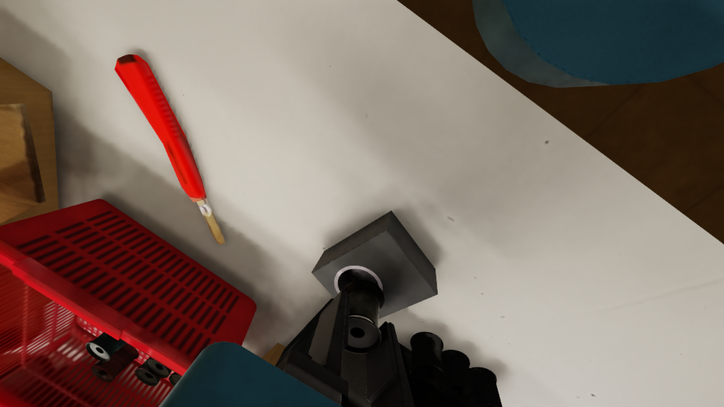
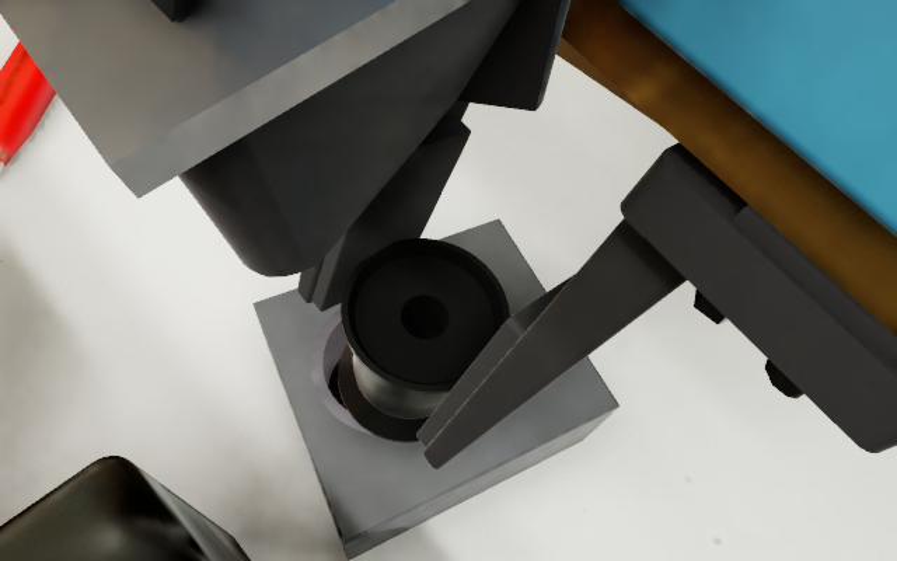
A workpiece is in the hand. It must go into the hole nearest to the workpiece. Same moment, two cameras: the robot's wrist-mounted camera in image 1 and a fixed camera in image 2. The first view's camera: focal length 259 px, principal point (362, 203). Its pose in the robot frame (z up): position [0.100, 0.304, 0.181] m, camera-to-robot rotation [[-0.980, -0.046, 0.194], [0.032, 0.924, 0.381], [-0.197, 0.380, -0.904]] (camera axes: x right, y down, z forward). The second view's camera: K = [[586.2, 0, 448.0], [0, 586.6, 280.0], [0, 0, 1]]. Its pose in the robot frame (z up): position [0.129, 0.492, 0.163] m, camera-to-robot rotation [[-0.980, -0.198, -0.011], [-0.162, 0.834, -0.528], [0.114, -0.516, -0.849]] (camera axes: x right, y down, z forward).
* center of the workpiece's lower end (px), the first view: (363, 296)
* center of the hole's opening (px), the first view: (358, 286)
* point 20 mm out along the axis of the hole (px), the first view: (351, 306)
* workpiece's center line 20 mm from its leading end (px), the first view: (359, 318)
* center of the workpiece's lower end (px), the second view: (406, 375)
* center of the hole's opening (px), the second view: (389, 359)
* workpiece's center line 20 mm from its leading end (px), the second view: (417, 340)
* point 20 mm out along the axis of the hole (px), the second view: (391, 321)
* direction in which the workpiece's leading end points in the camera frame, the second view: [-0.18, 0.49, 0.85]
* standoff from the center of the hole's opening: 4.8 mm
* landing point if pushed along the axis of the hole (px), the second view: (405, 382)
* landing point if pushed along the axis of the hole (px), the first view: (364, 292)
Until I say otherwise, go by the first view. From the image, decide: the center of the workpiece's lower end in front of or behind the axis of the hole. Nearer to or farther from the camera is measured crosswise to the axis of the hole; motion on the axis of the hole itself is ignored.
behind
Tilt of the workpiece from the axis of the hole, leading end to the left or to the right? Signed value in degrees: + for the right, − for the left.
-4
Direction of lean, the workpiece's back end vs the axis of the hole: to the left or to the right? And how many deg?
4° right
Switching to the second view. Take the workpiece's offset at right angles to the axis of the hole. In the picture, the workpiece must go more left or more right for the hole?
More left
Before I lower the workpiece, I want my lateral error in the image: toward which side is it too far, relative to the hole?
The right.
